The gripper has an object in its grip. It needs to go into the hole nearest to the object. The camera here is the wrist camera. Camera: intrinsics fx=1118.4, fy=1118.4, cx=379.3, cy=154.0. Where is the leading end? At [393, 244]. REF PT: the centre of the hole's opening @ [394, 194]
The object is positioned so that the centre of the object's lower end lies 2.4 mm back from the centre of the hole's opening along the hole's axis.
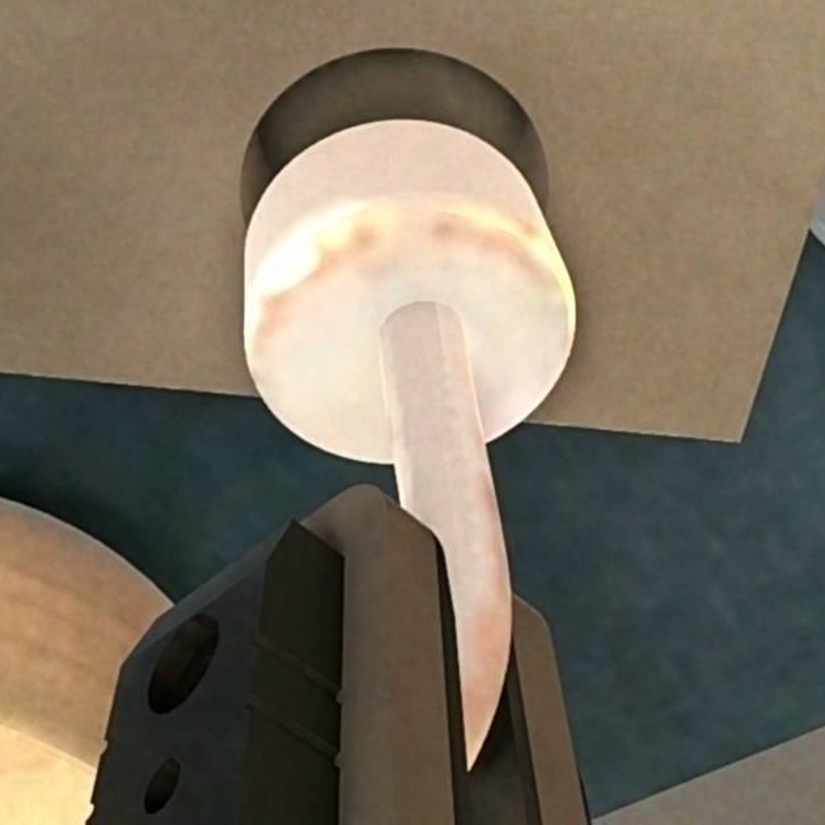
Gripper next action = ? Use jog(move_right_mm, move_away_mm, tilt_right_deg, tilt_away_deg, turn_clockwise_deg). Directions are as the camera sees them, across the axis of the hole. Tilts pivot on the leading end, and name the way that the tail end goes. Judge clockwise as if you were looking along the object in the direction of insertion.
jog(0.4, -4.7, -4, -5, 0)
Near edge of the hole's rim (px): [385, 47]
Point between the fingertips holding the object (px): [362, 682]
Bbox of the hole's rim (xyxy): [239, 48, 547, 324]
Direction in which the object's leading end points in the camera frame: [-0.10, -0.48, 0.87]
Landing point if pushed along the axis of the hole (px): [393, 233]
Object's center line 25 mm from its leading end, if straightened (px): [402, 387]
